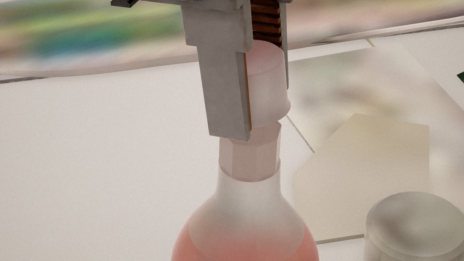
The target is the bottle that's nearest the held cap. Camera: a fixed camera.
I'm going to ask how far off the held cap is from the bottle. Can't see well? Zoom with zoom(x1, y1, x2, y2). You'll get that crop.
zoom(190, 50, 320, 180)
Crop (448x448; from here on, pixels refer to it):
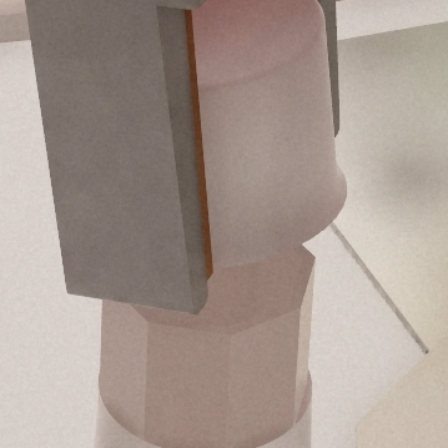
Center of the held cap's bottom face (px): [207, 198]
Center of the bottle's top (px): [210, 266]
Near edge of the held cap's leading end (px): [201, 270]
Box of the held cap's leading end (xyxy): [68, 130, 346, 270]
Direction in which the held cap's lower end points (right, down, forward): [0.09, 0.86, 0.51]
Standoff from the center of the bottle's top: 8.2 mm
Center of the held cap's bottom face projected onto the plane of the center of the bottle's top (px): [204, 254]
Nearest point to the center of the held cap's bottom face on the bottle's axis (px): [213, 210]
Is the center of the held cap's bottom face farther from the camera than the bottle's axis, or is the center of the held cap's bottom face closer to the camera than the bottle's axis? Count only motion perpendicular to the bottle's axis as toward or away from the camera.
Farther
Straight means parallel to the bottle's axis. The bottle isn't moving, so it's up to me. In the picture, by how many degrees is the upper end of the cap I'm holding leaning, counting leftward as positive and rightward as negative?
7.3°
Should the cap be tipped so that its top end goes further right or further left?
right
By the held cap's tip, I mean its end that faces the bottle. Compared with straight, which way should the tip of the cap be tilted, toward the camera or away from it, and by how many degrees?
Away from the camera, 7.7°
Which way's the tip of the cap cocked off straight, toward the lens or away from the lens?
Toward
